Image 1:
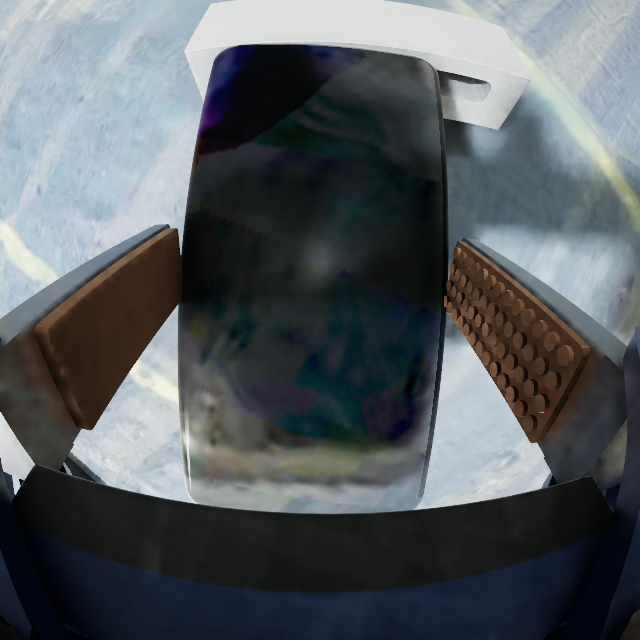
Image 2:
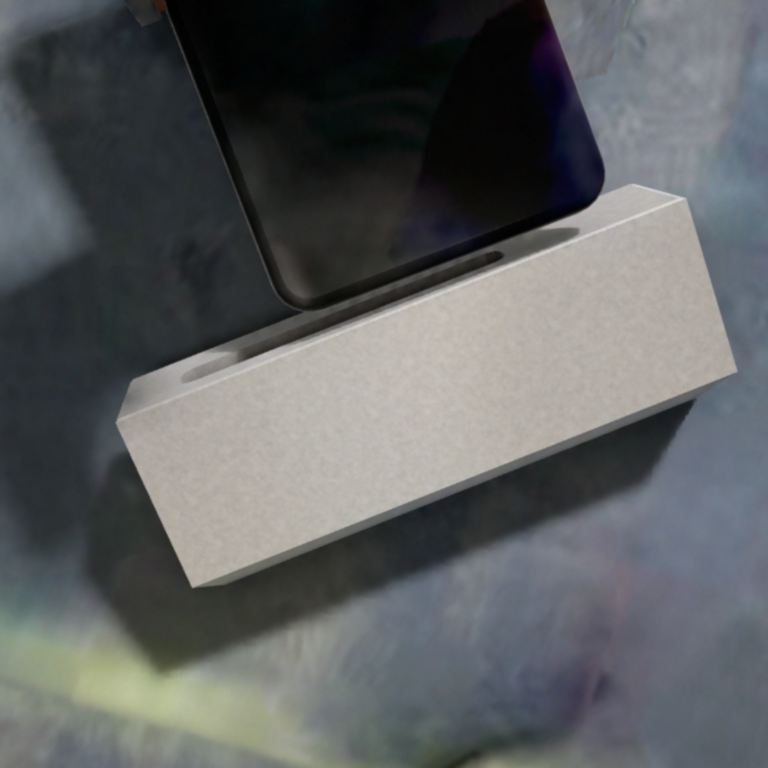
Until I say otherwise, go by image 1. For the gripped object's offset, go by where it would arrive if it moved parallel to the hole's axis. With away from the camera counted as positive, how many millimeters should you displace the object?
18 mm

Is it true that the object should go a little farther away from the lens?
Yes

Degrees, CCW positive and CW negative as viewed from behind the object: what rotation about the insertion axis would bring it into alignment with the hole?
2.3°

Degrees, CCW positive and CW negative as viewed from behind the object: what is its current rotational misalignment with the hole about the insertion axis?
-2.3°

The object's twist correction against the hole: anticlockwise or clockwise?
The twist correction is anticlockwise.

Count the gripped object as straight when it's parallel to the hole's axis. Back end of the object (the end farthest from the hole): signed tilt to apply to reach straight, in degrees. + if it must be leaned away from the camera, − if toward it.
-12.3°

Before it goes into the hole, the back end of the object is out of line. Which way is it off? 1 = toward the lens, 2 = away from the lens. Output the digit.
2

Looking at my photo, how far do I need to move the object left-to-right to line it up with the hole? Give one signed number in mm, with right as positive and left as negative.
+24 mm

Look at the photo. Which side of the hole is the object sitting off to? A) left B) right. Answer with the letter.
A

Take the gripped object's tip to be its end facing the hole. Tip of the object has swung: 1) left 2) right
2
